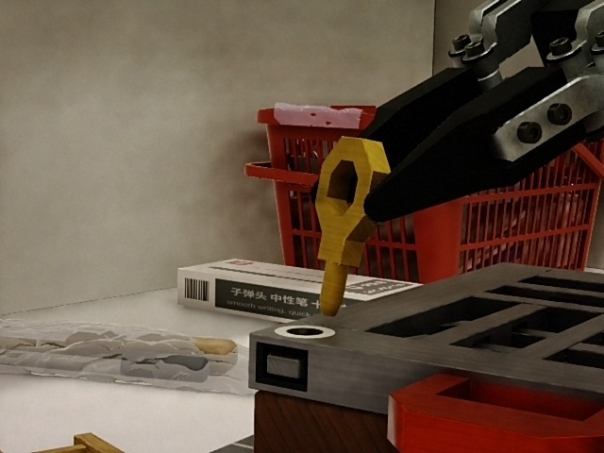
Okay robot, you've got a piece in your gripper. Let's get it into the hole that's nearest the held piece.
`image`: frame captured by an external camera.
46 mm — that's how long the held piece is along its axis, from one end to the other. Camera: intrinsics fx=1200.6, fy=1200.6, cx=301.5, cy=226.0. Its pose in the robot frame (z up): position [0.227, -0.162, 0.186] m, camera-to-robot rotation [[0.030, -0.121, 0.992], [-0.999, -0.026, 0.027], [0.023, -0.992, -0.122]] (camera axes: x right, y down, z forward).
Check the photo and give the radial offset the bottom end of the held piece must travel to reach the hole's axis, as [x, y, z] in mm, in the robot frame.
[-7.6, 5.6, 0.0]

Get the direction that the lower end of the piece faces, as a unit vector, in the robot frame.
[-0.09, 0.16, -0.98]

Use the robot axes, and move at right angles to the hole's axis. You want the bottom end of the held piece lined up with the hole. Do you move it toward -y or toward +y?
+y

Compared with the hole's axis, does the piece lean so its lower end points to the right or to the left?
Left

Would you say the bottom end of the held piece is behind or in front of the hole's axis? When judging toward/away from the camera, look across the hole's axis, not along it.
Behind

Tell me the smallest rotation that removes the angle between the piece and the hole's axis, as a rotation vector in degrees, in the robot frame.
[-9, -5, 0]

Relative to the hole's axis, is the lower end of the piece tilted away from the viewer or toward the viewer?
Toward

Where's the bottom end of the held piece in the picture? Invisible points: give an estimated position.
(328, 315)

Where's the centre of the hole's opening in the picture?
(304, 331)

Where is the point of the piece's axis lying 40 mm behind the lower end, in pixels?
(357, 160)

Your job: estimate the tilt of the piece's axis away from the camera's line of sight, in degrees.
84°

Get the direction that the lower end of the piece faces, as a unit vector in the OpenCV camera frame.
[-0.19, 0.98, 0.04]

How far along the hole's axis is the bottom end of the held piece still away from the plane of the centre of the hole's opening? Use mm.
2.7 mm

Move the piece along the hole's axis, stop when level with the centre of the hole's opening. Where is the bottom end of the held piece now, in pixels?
(327, 326)

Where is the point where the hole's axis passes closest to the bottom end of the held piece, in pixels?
(305, 320)

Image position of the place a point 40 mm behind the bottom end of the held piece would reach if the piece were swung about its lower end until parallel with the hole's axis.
(332, 158)
